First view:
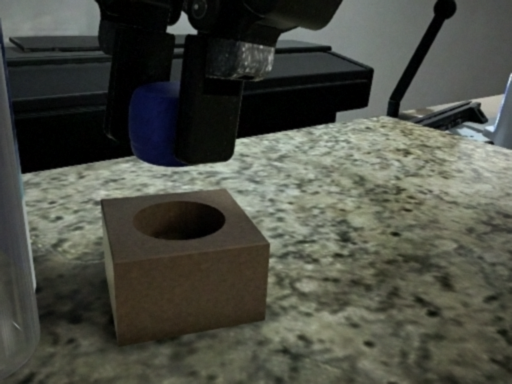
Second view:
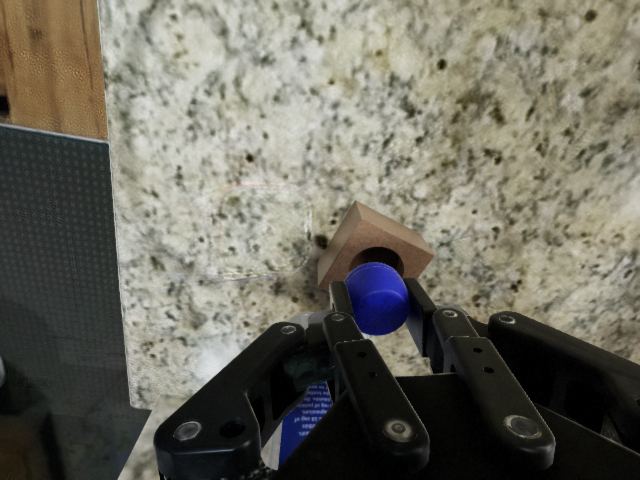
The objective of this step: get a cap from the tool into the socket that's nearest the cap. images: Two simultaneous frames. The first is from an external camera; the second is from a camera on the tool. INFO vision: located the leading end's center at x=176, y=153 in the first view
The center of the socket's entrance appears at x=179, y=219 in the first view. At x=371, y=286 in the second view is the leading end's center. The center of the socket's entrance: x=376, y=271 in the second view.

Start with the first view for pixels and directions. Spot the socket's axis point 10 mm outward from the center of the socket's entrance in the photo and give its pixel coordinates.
x=179, y=192

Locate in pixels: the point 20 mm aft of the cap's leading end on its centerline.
x=175, y=96

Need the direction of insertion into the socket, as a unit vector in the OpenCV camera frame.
[-0.05, 0.93, 0.37]

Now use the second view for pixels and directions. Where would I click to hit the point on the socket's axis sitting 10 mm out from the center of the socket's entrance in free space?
x=379, y=280

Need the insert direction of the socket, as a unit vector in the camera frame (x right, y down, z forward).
[-0.01, -0.42, 0.91]

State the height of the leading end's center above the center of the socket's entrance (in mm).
21.6 mm

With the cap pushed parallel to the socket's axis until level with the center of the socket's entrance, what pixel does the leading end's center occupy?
x=365, y=265

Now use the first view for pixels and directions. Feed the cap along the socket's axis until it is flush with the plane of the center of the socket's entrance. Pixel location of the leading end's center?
x=177, y=210

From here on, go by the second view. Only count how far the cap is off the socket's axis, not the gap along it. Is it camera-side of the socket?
Yes.

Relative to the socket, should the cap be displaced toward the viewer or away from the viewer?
Away from the viewer

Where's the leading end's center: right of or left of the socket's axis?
left

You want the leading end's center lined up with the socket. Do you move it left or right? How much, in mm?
right, 4.6 mm

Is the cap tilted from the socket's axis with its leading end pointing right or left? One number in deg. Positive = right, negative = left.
-0.2

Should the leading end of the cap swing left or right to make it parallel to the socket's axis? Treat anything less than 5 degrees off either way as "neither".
neither

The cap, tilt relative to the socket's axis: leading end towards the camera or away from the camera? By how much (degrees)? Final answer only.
towards, 1.1 degrees
